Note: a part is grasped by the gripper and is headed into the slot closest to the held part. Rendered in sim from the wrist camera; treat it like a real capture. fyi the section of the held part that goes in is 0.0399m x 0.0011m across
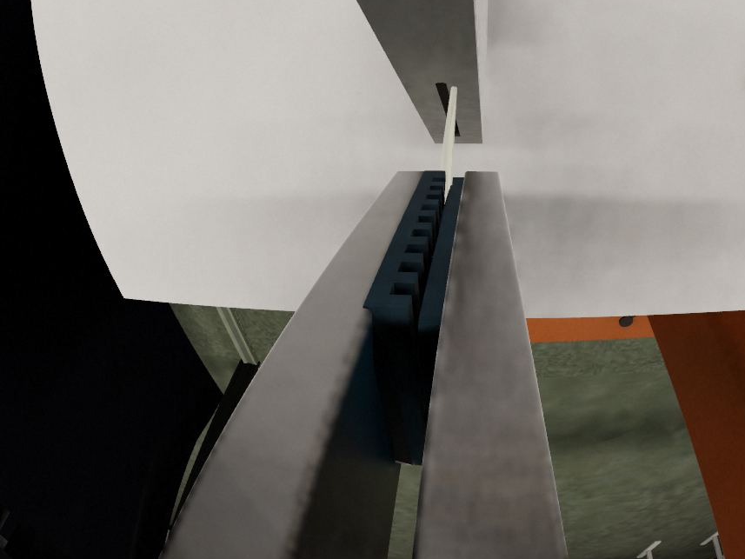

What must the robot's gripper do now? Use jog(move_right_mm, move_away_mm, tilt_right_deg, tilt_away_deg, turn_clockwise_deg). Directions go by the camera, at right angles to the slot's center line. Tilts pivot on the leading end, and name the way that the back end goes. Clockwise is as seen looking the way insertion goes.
jog(0.6, 4.4, 1, 9, -9)
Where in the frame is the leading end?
[446, 131]
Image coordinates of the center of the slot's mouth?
[450, 114]
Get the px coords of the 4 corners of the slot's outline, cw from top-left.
[434, 82], [445, 82], [460, 136], [453, 136]
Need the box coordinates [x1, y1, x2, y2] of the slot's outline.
[434, 82, 460, 136]
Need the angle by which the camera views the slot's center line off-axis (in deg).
73
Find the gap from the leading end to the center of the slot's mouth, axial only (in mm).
5.1
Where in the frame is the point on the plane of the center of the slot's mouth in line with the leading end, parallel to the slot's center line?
[447, 109]
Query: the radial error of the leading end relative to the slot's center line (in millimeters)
4.5
